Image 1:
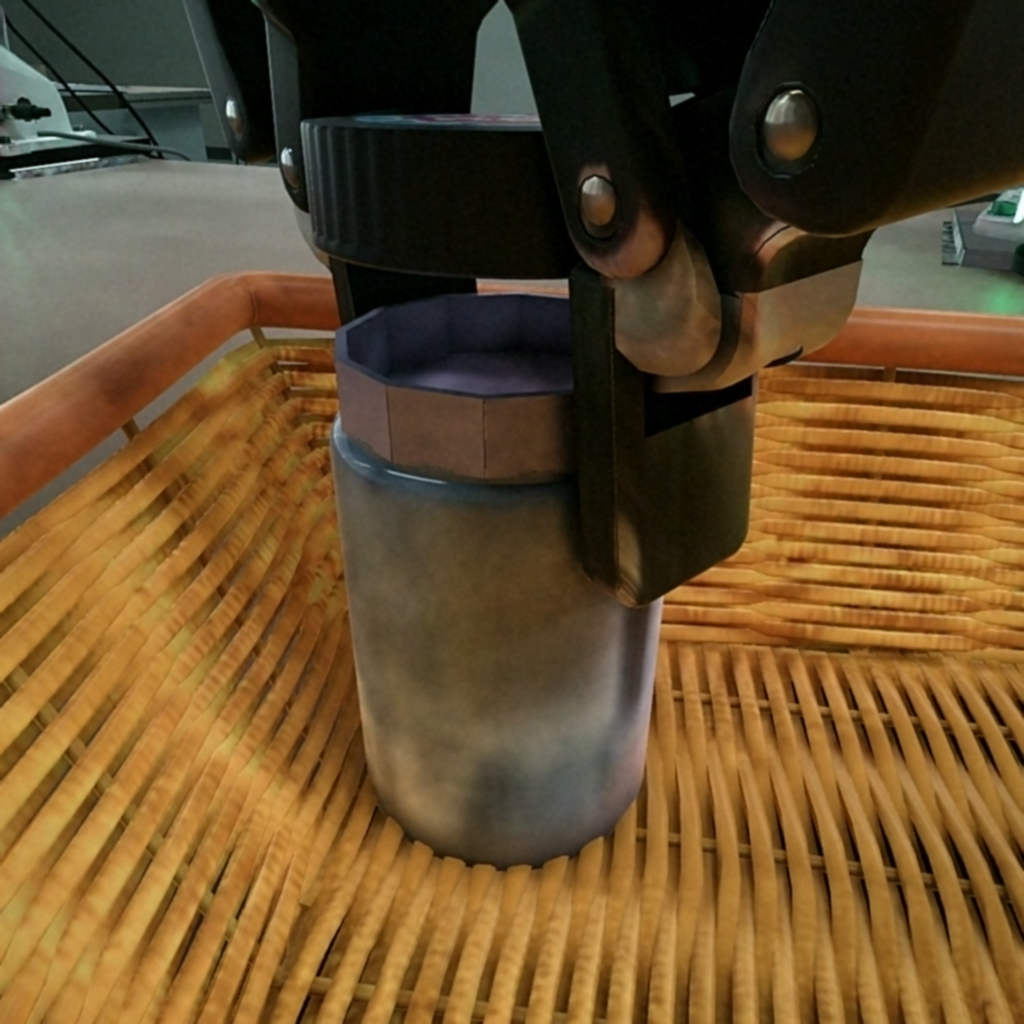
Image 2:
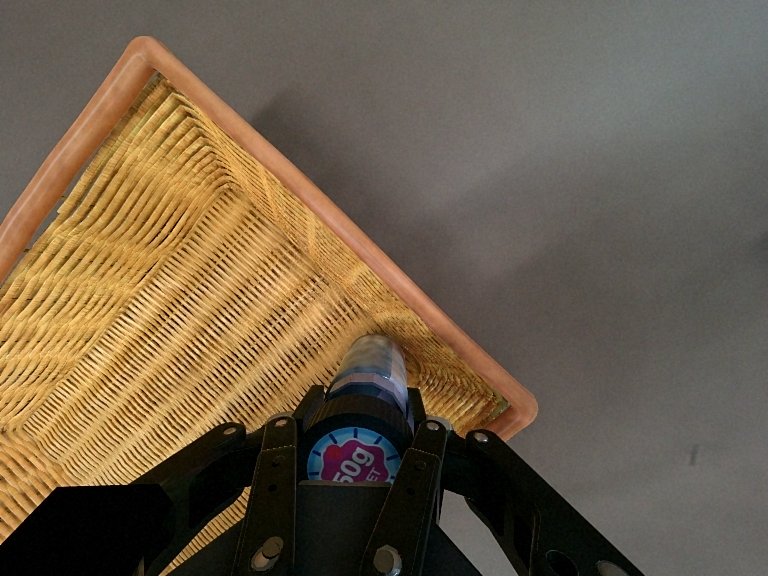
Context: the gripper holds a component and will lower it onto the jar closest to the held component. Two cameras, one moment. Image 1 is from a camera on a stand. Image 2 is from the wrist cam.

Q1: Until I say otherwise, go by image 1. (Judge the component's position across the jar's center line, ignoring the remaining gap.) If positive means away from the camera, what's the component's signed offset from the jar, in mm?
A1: +1.2 mm
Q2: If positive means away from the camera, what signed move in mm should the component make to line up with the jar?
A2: -1.2 mm
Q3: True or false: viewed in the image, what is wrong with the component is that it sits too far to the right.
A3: True
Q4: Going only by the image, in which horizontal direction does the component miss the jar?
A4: Rightward
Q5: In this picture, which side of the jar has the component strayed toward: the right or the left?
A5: It has strayed toward the right.
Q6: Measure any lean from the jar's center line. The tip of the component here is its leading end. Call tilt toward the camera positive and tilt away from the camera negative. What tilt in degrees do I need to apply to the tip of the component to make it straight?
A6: -2°
